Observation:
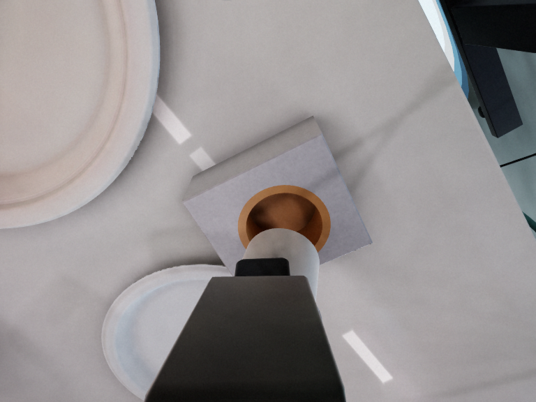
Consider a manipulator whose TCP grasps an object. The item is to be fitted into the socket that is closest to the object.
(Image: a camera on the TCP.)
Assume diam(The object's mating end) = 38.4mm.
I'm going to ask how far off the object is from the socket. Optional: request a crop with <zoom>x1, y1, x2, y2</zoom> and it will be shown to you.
<zoom>210, 160, 390, 340</zoom>
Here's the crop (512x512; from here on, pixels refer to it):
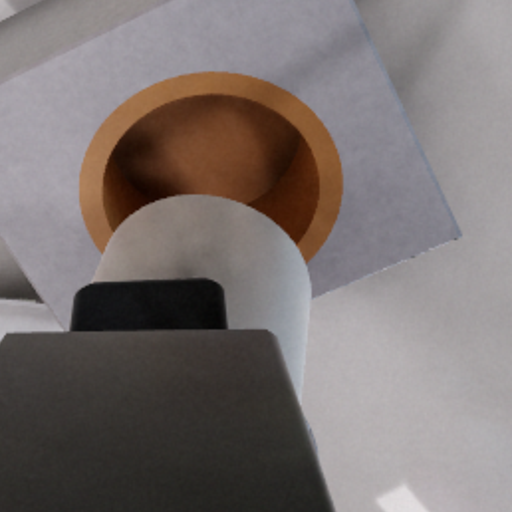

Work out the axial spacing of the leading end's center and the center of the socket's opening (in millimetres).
19.6 mm

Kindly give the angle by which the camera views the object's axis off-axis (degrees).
35 deg

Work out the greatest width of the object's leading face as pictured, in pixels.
211 px

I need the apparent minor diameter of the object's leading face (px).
172 px

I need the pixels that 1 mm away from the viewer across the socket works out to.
4.5

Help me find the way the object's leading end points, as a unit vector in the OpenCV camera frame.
[0.18, -0.43, 0.88]

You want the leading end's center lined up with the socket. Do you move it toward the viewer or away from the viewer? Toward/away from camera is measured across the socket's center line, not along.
Toward

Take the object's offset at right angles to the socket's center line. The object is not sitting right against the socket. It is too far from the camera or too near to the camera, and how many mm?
Too far from the camera, by 7.4 mm.

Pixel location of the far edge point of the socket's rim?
(218, 282)

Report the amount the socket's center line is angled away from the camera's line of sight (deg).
30 deg

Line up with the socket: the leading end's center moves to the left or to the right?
Right

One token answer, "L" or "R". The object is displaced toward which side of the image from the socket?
L

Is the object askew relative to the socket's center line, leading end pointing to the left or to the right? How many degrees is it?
Right, 11 deg

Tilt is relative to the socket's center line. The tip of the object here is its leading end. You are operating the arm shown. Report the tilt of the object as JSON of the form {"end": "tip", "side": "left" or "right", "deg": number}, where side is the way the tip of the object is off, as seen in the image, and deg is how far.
{"end": "tip", "side": "right", "deg": 11}

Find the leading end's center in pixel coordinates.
(205, 283)

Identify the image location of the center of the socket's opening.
(210, 192)

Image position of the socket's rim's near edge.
(202, 94)
